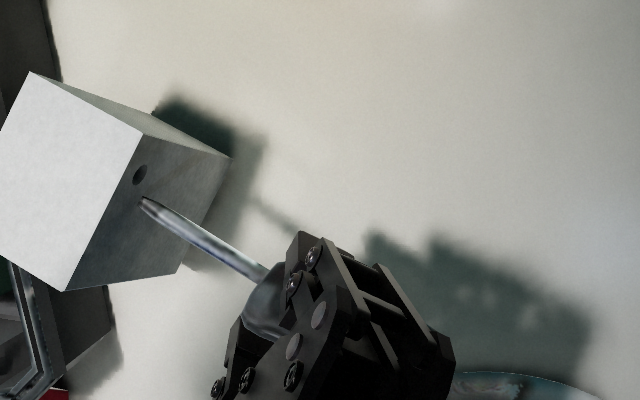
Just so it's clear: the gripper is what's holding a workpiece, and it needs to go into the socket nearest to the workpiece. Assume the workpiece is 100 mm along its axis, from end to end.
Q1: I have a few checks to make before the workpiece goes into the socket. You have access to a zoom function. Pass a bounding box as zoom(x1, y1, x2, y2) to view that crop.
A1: zoom(80, 110, 240, 270)
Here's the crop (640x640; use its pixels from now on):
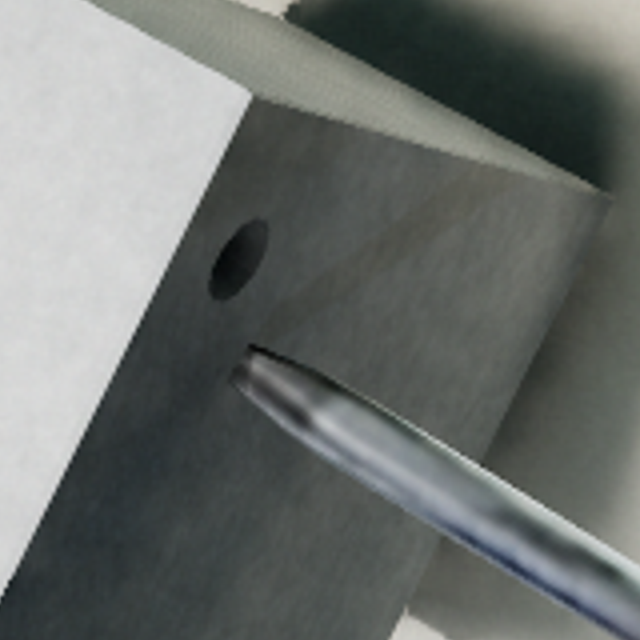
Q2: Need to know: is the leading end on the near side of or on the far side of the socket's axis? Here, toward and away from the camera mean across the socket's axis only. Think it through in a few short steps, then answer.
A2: Leading end at (239, 361), socket at (239, 260)
Gap along the axis ≈ 1.1 mm
Pushed straight in, it lands at (227, 354)
Its miss has a component of 37.8 px to the far side
Scale that way ≈ 6.12 px/mm
Offset = 37.8 / 6.12 = 6.2 mm
So: far side
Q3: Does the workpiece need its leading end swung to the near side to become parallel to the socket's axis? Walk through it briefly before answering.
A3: If it were straight, the workpiece would be seen about 67° from end-on
It's seen about 81° from end-on
Its rear end leans 81 - 67 = 14° to the far side, so its leading end points to the near side
So: no
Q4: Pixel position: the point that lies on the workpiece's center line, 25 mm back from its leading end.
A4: (544, 563)
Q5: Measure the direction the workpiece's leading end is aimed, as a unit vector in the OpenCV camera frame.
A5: [-0.83, -0.55, -0.04]
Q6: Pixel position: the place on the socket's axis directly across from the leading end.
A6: (252, 267)
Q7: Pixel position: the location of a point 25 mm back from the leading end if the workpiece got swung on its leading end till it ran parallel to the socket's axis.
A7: (544, 535)
